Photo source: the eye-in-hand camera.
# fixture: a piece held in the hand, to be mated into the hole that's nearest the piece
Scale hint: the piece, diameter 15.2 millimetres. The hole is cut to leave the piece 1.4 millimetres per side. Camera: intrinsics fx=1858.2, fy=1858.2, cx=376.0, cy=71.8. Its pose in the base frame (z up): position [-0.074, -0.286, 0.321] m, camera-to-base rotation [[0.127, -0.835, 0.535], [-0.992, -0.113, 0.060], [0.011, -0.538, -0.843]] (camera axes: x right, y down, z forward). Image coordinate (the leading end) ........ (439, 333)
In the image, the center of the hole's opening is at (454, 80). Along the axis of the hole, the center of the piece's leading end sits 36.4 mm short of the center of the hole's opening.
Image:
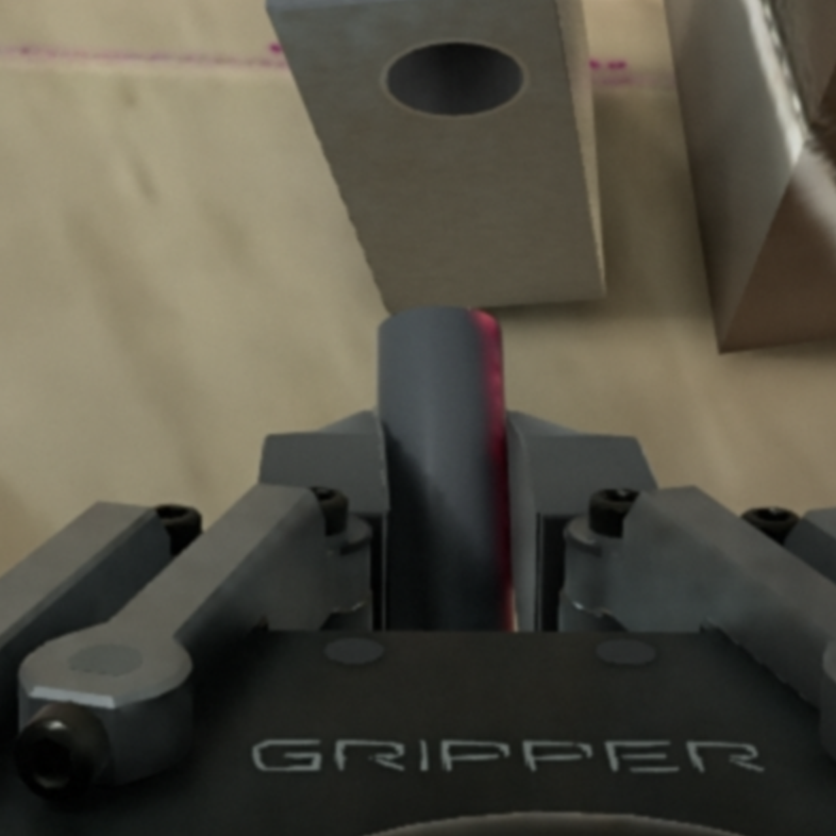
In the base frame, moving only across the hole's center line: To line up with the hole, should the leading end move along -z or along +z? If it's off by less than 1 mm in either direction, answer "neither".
neither
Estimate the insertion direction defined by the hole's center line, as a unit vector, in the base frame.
[0.99, 0.12, 0.00]
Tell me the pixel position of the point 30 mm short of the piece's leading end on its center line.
(444, 577)
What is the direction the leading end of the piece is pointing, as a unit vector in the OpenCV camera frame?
[0.00, -0.83, 0.55]
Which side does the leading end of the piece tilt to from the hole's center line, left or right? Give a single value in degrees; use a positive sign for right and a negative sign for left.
0
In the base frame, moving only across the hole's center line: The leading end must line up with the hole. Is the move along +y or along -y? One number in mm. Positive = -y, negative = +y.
2.5
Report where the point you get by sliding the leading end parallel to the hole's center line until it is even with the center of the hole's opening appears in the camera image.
(435, 80)
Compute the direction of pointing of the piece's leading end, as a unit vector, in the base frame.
[0.99, 0.13, -0.02]
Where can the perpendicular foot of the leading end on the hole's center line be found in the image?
(459, 333)
